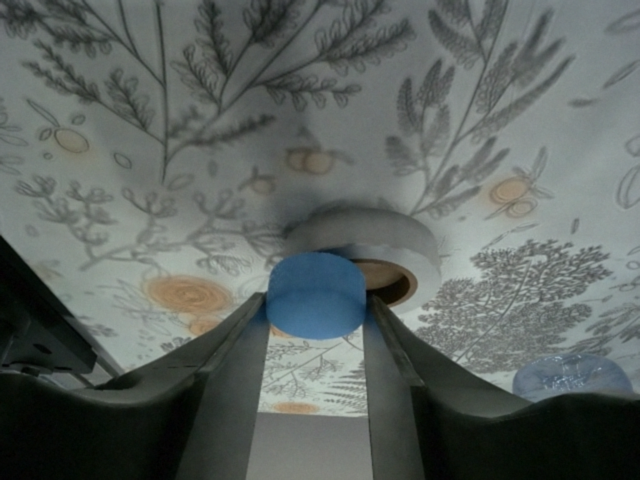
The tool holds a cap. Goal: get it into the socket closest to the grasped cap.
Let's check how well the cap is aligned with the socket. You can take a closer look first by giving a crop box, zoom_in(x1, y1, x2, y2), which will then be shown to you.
zoom_in(140, 110, 470, 440)
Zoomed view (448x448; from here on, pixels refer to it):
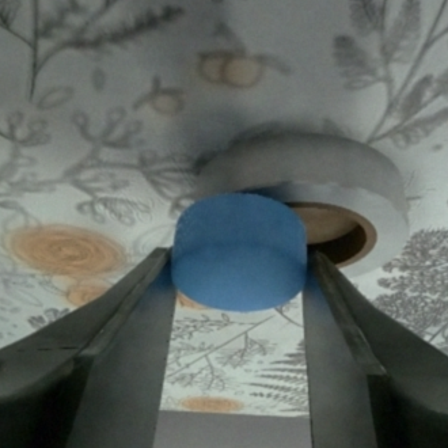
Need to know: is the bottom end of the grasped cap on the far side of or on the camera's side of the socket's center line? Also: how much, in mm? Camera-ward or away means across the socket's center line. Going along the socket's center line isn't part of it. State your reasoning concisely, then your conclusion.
Leading end at [240, 233], socket at [299, 241]
Gap along the axis ≈ 4.1 mm
Pushed straight in, it lands at [241, 218]
Its miss has a component of 22.4 px towards the camera
Scale that way ≈ 1.85 px/mm
Offset = 22.4 / 1.85 = 12.1 mm
Final answer: 12.1 mm to the camera's side
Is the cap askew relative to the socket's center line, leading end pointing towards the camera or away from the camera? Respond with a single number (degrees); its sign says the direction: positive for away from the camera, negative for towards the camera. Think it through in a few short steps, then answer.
Leading end at [240, 233]
10 mm back along its center line: [238, 267]
If it were straight, that would be at [239, 269]
The difference has a component of 2.0 px towards the camera
At about 1.8 px/mm, that's 2.0 / 1.8 = 1.1 mm
Its back end leans asin(1.1 / 10) = 6° that way, so its leading end points away from the camera
Final answer: 6
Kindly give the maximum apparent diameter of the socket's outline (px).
134
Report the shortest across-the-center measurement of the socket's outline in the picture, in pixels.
62
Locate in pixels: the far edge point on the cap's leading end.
[242, 267]
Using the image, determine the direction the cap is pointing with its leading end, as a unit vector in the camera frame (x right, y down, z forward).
[0.04, -0.76, 0.65]
